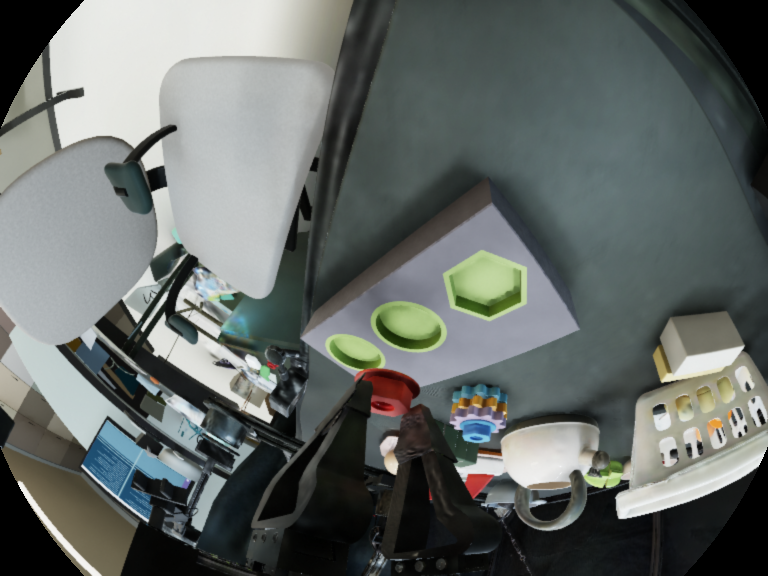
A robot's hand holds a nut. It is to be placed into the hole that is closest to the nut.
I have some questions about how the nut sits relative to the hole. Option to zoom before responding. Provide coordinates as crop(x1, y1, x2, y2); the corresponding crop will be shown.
crop(330, 290, 480, 440)
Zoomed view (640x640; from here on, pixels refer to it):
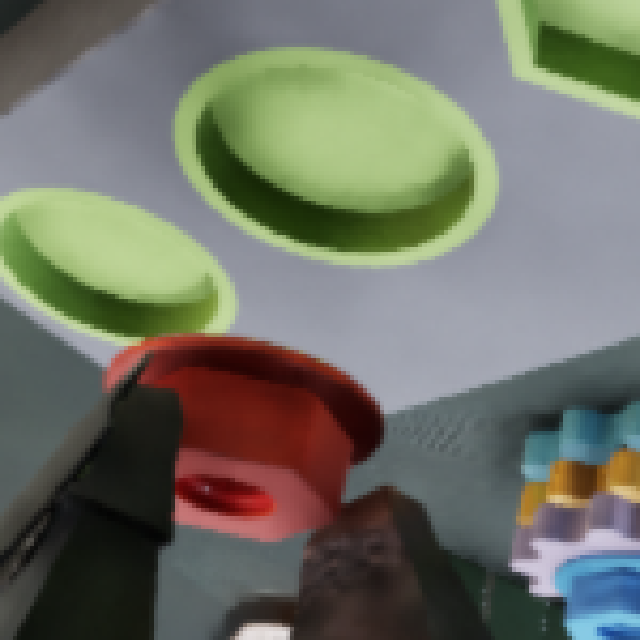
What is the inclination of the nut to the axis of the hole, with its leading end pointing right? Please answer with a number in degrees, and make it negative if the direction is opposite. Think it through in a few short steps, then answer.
Leading end at (245, 402)
10 mm back along its center line: (228, 475)
If it were straight, that would be at (223, 473)
The difference has a component of 5.6 px right
At about 8.5 px/mm, that's 5.6 / 8.5 = 0.7 mm
Its tail end leans asin(0.7 / 10) = 4° that way, so its leading end points left
Answer: -4
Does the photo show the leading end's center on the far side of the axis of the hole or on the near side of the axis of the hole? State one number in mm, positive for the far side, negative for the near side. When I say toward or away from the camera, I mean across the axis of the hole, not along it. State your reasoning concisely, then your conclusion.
Leading end at (245, 402), hole at (332, 167)
Gap along the axis ≈ 34.1 mm
Pushed straight in, it lands at (307, 190)
Its miss has a component of 28.9 px to the far side
Scale that way ≈ 4.48 px/mm
Offset = 28.9 / 4.48 = 6.5 mm
Answer: 6.5
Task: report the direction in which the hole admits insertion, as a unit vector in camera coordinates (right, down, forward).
[0.26, -0.66, 0.70]
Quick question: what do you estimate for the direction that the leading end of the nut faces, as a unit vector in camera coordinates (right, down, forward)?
[0.20, -0.68, 0.70]
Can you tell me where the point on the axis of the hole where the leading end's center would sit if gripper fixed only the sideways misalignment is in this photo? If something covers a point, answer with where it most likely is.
(271, 384)
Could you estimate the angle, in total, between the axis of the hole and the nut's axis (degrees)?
4°
